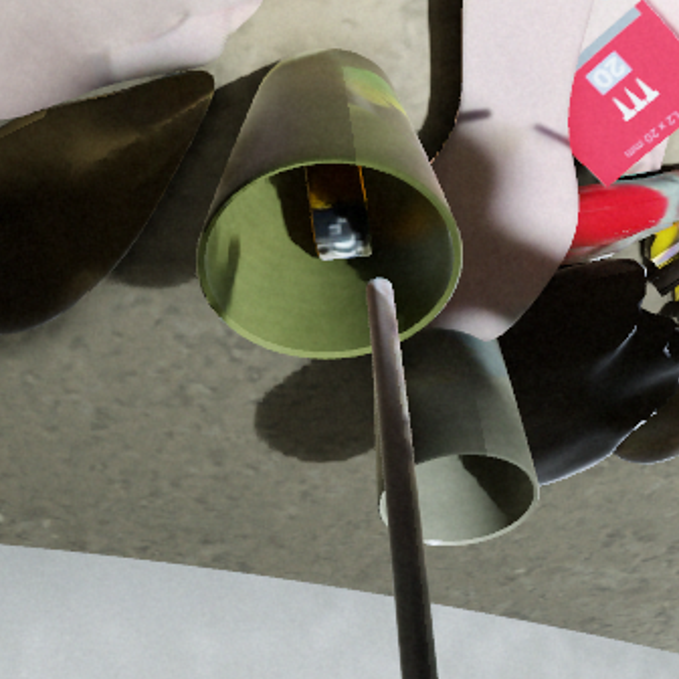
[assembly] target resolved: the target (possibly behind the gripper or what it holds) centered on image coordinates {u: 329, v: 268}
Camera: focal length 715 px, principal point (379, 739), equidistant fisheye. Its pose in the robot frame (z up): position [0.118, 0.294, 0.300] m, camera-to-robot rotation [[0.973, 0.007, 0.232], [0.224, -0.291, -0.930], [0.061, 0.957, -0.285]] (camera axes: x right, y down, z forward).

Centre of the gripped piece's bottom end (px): (378, 285)
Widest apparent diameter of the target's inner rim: 253 px
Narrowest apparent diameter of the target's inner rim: 191 px
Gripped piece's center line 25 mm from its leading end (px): (386, 353)
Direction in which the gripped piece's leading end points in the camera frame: [-0.07, -0.96, 0.27]
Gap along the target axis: 28.6 mm
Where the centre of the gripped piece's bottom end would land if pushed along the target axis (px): (372, 225)
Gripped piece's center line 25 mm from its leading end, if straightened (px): (385, 351)

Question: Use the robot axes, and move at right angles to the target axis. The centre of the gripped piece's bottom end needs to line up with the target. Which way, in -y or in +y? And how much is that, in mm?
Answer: 16.6 mm -y

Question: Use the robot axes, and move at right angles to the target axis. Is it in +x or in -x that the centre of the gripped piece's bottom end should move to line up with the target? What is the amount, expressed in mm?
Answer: 8.3 mm -x

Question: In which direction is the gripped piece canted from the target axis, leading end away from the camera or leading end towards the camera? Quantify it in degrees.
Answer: 1° towards

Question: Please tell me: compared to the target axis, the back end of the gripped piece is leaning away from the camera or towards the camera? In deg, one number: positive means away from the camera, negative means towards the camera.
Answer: 1

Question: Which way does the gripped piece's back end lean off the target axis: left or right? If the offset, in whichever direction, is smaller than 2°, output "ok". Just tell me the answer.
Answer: ok

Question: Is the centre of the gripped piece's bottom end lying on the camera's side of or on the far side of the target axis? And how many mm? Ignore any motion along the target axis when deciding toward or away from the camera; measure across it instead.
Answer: 14.1 mm to the camera's side

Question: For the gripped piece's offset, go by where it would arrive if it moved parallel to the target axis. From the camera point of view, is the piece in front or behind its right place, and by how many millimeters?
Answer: In front, 14.1 mm

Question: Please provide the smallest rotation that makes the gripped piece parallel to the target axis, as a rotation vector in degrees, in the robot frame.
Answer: [-1, -1, 0]

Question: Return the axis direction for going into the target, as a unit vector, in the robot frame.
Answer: [0.00, 0.00, -1.00]
